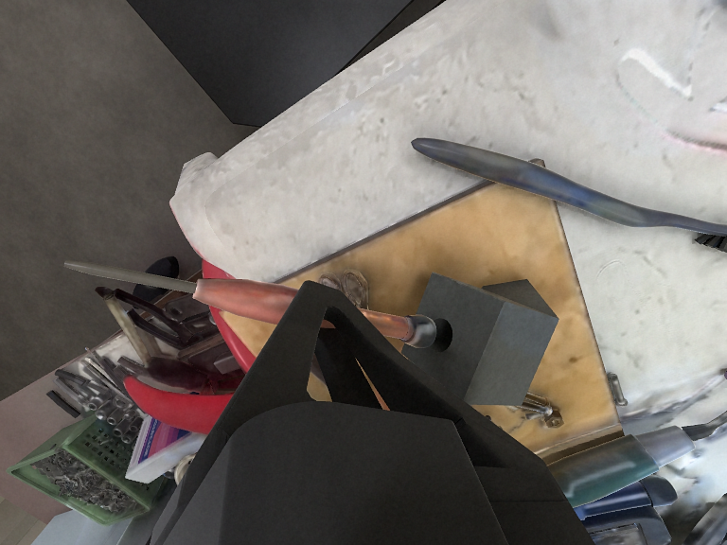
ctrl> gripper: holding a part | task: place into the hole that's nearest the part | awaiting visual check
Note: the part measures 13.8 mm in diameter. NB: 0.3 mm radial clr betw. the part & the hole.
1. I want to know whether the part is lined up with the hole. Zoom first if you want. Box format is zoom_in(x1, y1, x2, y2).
zoom_in(350, 260, 470, 380)
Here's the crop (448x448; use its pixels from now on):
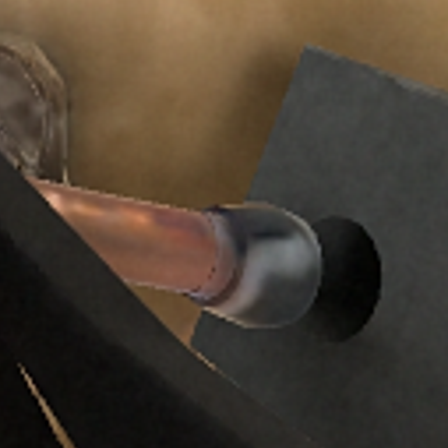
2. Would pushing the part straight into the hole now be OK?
Not yet. Shift the part 2.4 mm toward the viewer. Then slide it straight in.
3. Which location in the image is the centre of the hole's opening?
(331, 279)
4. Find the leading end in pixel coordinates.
(291, 271)
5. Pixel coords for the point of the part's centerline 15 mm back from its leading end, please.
(193, 252)
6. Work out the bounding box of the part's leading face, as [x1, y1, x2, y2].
[255, 220, 330, 324]
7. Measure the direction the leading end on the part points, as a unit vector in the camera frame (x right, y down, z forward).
[0.82, 0.23, 0.53]
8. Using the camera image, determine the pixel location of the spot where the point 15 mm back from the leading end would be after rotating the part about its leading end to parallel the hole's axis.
(194, 253)
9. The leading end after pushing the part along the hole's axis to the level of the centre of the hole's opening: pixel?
(316, 276)
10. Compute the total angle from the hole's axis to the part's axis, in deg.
1
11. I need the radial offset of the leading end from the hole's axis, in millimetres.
2.4
